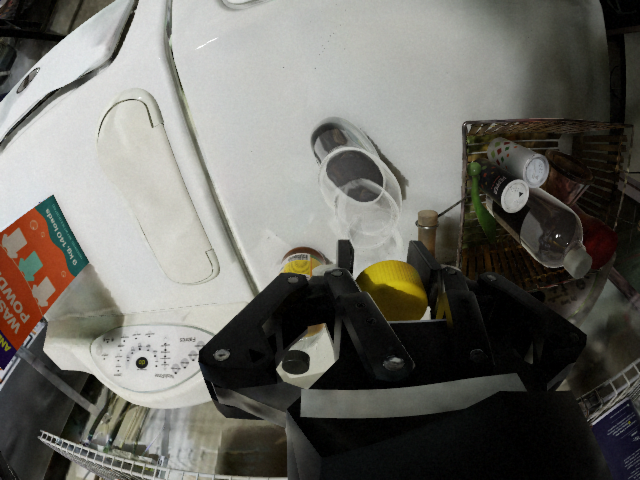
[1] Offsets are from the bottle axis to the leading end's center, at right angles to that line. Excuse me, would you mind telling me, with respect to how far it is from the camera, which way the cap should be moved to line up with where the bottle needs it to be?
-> Nearer the camera

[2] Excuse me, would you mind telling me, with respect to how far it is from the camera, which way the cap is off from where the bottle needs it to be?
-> Too far from the camera

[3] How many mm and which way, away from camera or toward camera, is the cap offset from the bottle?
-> 10 mm away from the camera.
